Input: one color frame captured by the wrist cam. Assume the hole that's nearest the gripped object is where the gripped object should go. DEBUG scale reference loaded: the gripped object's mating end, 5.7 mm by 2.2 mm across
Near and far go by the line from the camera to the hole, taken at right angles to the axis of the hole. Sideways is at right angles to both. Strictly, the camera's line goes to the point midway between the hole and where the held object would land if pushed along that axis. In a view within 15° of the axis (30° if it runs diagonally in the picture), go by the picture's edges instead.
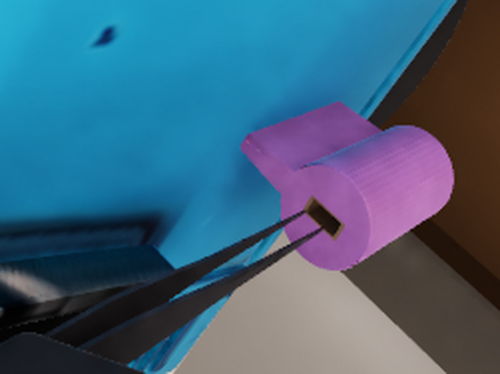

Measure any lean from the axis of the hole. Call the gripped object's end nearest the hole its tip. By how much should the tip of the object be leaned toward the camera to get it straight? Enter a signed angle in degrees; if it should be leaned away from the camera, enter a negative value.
-4°

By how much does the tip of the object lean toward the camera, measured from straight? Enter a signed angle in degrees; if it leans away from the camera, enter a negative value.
4°
